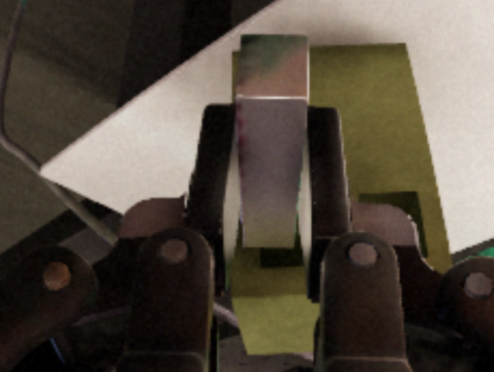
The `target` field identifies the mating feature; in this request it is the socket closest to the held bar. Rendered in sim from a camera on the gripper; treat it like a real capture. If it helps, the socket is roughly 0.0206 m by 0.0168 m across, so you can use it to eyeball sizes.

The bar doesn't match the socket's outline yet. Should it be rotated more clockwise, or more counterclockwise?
It should be rotated more counterclockwise.
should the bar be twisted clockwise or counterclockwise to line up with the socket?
counterclockwise
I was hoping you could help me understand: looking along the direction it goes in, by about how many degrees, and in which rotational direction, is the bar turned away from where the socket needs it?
4° clockwise
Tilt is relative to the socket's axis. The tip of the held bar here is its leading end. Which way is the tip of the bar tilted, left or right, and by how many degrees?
Left, 3 degrees
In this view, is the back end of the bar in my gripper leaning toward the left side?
No
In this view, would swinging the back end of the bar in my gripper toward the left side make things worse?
No
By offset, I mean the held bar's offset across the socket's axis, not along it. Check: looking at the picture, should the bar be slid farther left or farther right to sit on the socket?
Farther right
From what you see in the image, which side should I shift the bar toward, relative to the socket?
The right
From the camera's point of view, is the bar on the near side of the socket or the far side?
The far side.
